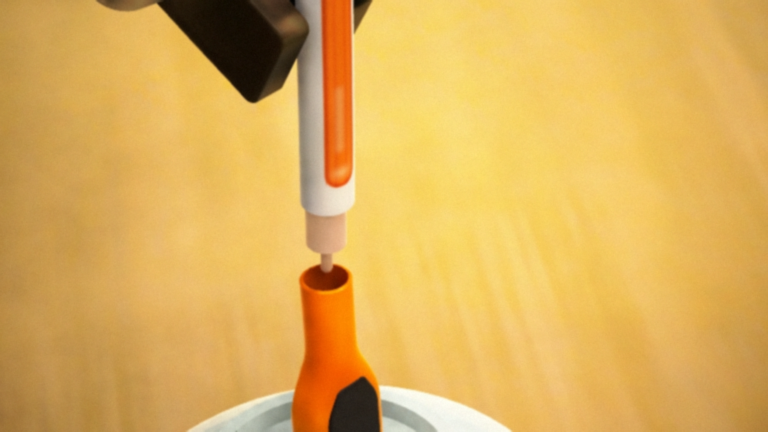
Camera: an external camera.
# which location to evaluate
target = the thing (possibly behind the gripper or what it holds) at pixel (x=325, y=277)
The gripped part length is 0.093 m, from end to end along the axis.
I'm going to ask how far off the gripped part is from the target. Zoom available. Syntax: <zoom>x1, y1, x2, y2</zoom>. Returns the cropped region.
<zoom>220, 120, 430, 330</zoom>
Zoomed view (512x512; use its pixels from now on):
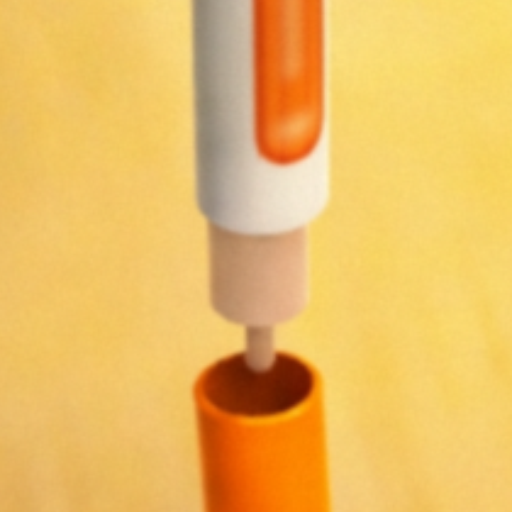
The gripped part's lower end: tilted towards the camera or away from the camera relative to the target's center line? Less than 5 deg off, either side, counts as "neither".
neither
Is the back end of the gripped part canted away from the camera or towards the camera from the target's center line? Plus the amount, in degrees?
towards, 3 deg
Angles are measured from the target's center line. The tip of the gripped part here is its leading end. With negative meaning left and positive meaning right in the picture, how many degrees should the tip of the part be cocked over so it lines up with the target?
2°
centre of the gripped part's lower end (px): x=260, y=369
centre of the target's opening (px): x=258, y=384
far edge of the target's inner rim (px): x=255, y=352
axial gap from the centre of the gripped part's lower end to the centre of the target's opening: 1 mm
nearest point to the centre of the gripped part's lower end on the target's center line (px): x=256, y=370
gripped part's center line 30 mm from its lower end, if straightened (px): x=236, y=48
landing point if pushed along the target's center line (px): x=261, y=383
